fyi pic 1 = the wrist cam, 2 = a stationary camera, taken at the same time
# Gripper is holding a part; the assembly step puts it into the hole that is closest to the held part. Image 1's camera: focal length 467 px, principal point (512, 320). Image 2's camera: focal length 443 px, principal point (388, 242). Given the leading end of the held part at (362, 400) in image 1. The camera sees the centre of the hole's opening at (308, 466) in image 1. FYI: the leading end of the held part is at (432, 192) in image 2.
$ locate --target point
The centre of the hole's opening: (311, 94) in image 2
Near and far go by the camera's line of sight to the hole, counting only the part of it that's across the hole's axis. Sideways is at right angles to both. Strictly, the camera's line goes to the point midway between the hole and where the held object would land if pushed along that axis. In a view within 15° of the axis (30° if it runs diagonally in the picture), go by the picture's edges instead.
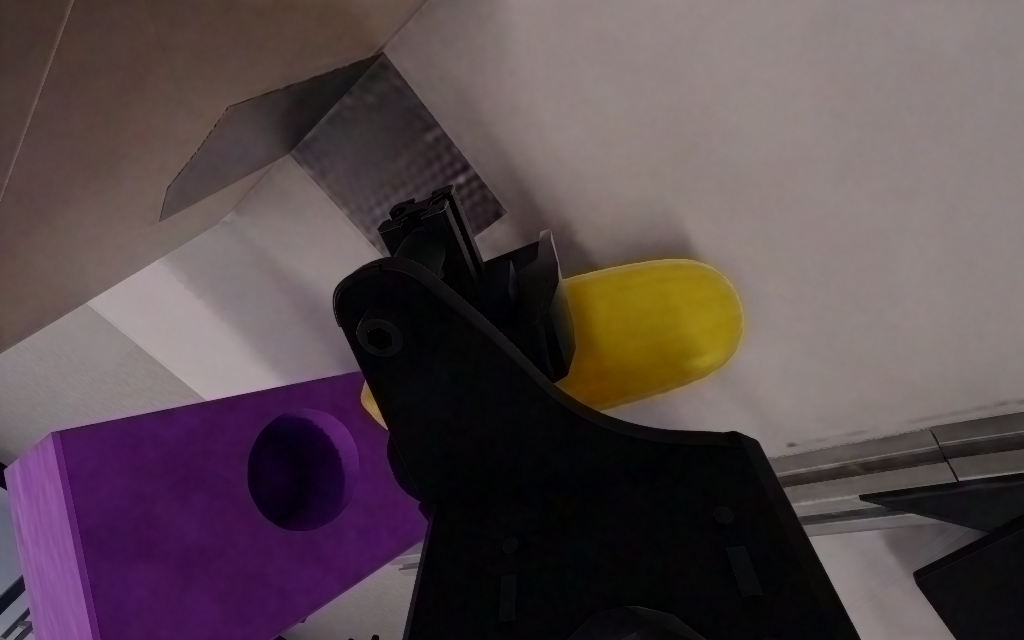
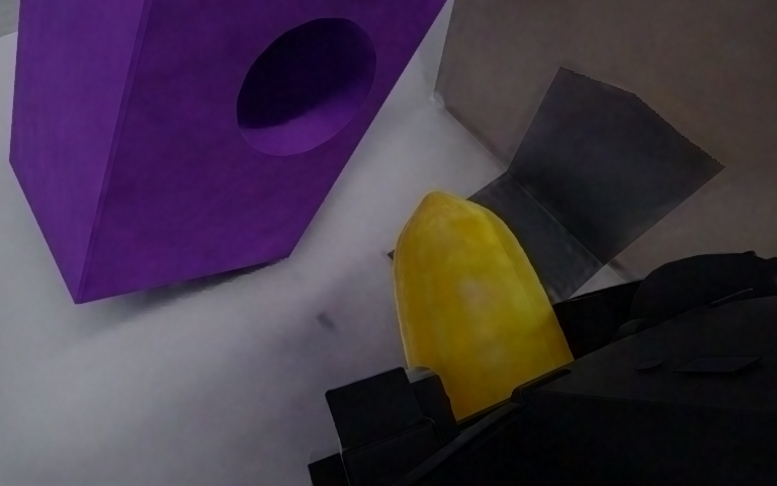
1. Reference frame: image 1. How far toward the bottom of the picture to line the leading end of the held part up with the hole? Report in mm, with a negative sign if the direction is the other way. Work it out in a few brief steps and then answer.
Leading end at (362, 400), hole at (308, 466)
Gap along the axis ≈ 31.3 mm
Pushed straight in, it lands at (298, 426)
Its miss has a component of 42.1 px toward the top of the picture
Scale that way ≈ 3.41 px/mm
Offset = 42.1 / 3.41 = 12.3 mm
Answer: 12.3

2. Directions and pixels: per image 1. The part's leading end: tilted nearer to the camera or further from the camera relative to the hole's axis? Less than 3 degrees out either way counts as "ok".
Nearer

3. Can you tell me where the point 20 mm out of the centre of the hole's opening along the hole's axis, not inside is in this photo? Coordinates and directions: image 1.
(349, 454)

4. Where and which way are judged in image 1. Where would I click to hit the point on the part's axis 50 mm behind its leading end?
(547, 352)

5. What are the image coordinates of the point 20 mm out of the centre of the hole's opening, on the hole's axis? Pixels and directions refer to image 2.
(364, 156)

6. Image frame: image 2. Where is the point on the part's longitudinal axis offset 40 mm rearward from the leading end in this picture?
(491, 376)

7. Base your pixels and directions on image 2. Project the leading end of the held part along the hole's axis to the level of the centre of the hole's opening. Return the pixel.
(350, 100)

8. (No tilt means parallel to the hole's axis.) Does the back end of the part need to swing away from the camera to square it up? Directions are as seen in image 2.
No
